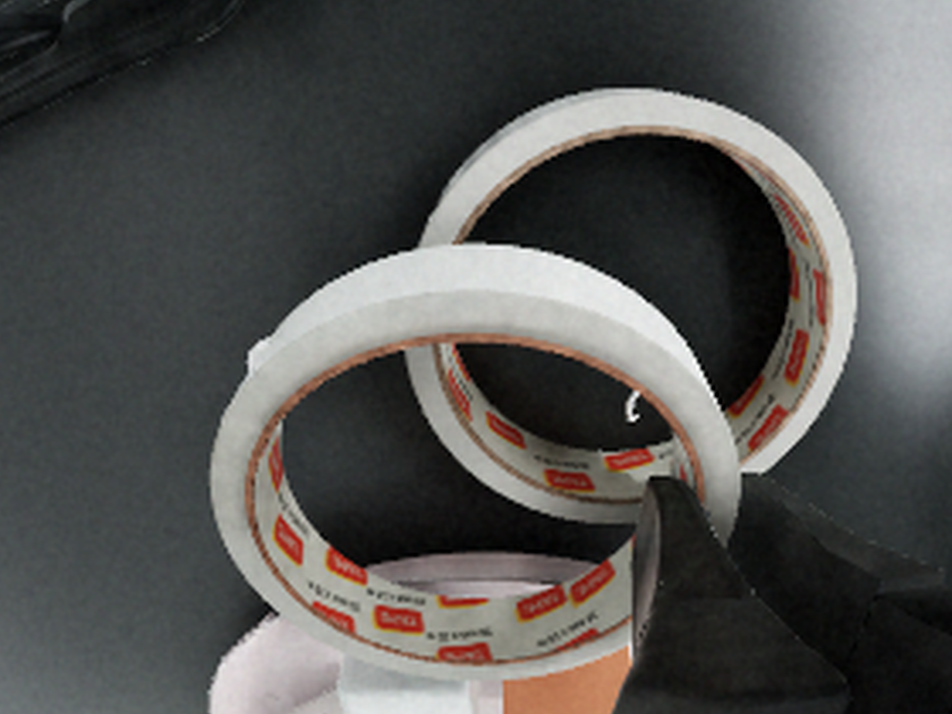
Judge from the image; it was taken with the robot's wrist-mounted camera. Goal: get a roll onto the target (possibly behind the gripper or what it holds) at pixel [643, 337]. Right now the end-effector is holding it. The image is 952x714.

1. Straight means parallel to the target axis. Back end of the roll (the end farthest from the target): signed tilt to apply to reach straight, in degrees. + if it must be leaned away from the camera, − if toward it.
-4°
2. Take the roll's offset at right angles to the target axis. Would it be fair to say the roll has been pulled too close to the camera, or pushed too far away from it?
pushed
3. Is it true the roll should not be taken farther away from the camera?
Yes
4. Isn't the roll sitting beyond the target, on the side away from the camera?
Yes
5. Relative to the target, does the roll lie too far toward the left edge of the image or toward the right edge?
It lies too far toward the left edge.
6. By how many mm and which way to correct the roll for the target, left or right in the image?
35.5 mm right
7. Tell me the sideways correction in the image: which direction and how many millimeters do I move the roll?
Right, 35.5 mm
